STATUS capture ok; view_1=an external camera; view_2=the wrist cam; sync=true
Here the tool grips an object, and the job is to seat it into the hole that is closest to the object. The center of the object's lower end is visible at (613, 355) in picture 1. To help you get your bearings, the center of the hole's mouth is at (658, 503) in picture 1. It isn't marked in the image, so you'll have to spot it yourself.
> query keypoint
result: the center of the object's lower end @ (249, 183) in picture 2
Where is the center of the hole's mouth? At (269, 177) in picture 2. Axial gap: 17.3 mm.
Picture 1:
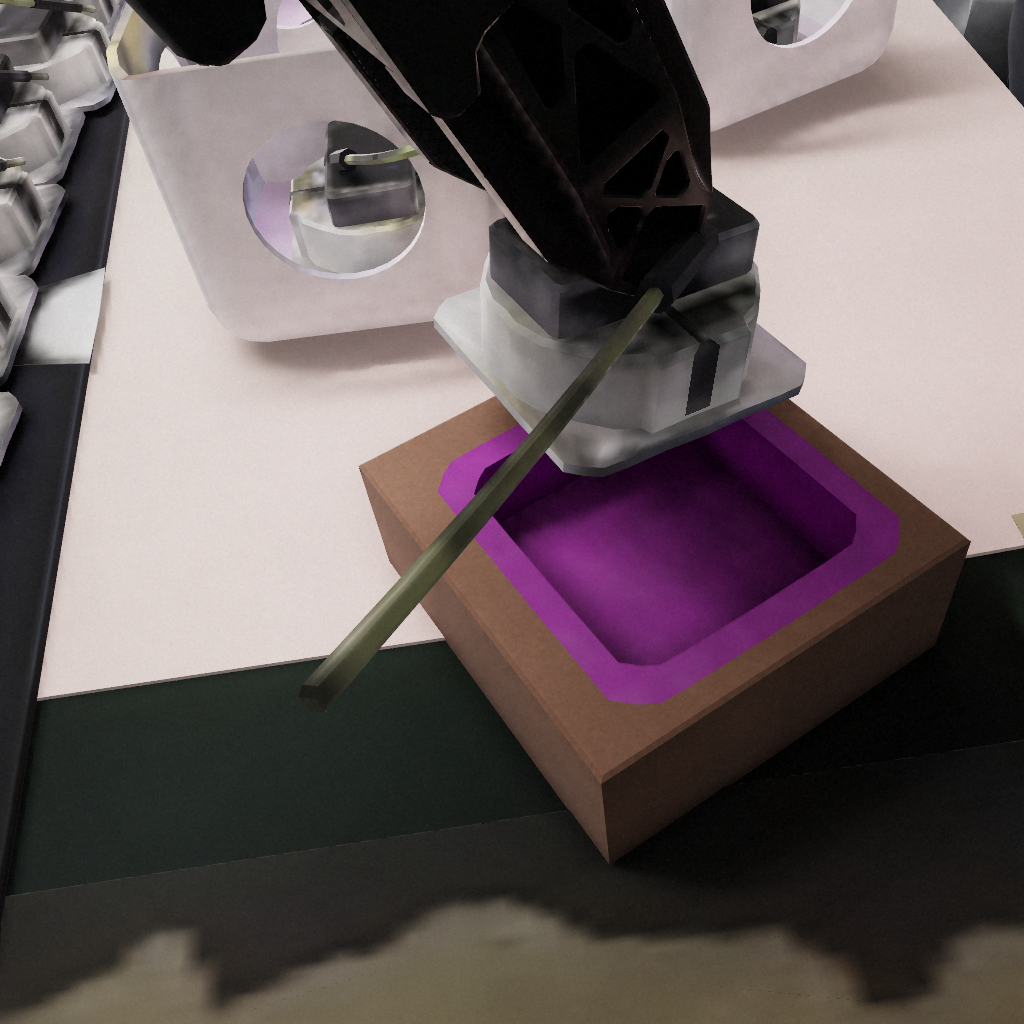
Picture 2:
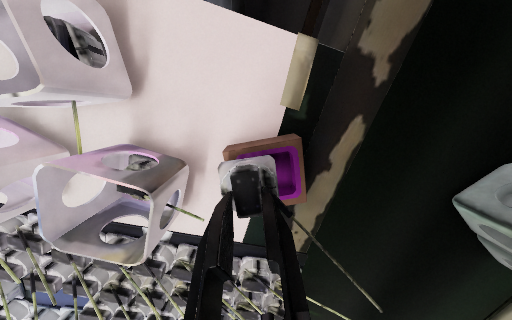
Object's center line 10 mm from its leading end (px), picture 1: (617, 307)
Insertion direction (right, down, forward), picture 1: [0.11, 0.65, 0.75]
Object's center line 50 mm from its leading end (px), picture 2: (245, 212)
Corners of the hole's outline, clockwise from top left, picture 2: (239, 159), (292, 150), (296, 193), (249, 201)
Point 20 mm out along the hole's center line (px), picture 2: (271, 186)
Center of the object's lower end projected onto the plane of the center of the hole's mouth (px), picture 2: (249, 175)
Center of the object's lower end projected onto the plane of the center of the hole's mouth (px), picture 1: (617, 426)
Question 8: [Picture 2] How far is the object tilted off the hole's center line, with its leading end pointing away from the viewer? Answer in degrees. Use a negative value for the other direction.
7
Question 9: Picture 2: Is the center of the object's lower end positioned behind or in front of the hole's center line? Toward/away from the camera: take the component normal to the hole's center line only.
In front
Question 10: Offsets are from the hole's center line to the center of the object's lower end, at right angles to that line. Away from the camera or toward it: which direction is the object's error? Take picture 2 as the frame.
Toward the camera.
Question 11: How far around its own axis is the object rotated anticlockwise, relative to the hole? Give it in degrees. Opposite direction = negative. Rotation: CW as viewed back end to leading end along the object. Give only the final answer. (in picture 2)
-2
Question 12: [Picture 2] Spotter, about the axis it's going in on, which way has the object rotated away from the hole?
Clockwise
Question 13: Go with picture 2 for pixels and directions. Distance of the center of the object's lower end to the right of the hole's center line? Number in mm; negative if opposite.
-20.1
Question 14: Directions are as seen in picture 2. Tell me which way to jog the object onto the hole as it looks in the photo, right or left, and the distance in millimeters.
Right, 20.1 millimeters
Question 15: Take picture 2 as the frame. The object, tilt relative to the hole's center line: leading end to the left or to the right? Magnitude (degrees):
0 degrees
